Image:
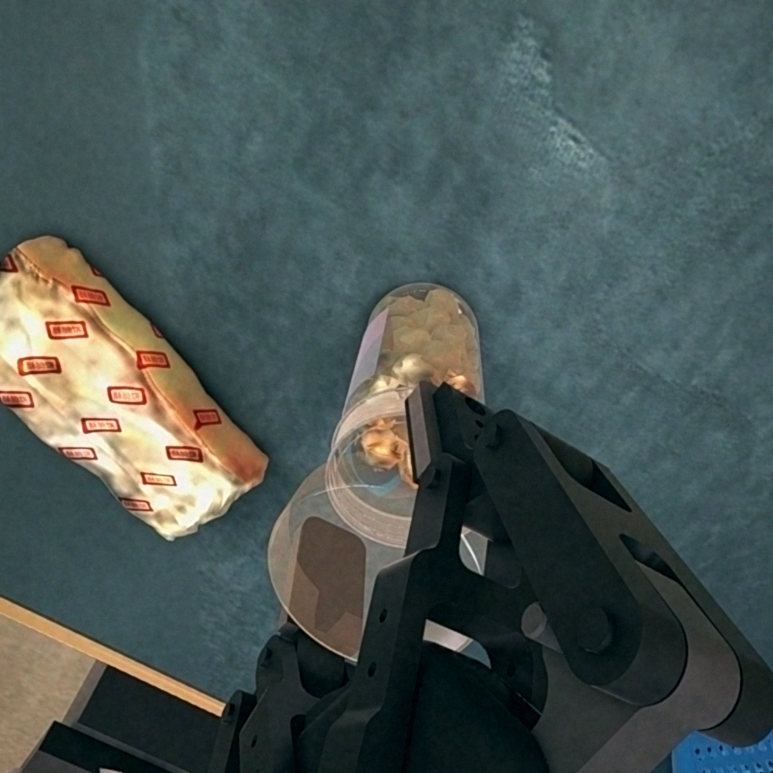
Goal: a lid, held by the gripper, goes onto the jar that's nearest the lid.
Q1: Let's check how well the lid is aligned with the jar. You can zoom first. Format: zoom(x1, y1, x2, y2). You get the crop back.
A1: zoom(190, 210, 660, 680)
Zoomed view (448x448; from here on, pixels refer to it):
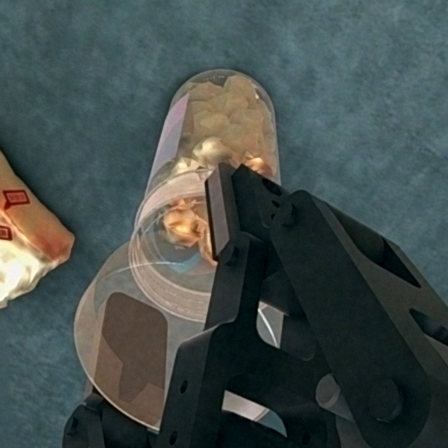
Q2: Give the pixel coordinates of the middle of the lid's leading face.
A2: (189, 319)
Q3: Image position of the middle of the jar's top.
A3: (208, 262)
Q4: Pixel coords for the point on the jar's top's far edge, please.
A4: (202, 323)
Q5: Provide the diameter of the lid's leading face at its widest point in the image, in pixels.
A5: 204
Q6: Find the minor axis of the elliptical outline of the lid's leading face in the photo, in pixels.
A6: 160
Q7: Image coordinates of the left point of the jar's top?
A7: (127, 253)
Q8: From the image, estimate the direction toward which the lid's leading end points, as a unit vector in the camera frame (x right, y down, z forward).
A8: [0.23, -0.39, 0.89]
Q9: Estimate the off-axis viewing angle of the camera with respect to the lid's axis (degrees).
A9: 39
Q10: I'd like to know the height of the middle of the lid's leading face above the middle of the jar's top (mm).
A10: 40.7
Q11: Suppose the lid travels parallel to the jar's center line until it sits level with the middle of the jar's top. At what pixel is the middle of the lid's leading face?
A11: (199, 231)
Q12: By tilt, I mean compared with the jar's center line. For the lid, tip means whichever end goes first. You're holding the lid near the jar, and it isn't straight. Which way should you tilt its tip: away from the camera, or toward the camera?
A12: toward
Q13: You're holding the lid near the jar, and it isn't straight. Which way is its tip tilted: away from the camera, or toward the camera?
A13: away
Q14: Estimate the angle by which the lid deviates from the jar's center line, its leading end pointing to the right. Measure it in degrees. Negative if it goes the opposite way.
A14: 9
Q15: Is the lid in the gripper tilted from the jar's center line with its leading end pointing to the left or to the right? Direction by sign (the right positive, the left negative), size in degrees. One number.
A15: 9
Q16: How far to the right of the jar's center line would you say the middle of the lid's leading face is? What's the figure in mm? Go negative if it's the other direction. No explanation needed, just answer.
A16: -4.2
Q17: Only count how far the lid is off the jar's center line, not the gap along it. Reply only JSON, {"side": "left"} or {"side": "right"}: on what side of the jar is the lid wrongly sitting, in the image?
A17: {"side": "left"}
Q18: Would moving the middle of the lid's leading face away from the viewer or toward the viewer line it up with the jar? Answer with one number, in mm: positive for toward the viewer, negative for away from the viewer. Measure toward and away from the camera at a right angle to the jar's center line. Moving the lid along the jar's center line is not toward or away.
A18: -12.4
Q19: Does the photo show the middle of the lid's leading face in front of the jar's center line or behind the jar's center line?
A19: in front
